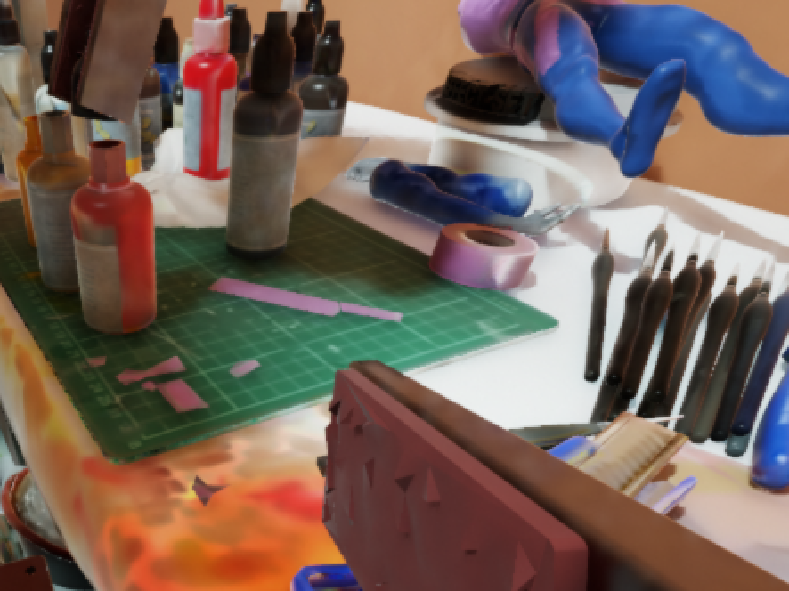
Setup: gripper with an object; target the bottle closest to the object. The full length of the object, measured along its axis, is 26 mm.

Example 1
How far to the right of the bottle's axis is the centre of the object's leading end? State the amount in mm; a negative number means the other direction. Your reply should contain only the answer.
-4
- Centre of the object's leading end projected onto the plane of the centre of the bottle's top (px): (96, 140)
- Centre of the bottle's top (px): (106, 144)
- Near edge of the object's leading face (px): (95, 120)
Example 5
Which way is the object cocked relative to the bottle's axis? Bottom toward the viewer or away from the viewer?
Toward
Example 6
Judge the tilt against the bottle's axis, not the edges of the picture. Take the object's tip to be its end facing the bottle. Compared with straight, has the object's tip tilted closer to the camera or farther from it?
Closer to the camera.
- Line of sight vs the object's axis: 85.4°
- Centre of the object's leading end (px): (94, 117)
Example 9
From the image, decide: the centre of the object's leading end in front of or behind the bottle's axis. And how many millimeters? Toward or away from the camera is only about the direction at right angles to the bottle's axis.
Unclear from this view: probably between 4 mm behind and 16 mm behind. I'd look again from closer, or from another side.
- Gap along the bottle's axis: 8 mm
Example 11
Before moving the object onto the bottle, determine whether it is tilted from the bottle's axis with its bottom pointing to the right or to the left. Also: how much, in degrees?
Left, 10.3°
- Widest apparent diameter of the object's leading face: 49 px
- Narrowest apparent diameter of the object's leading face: 5 px
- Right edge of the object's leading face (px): (118, 121)
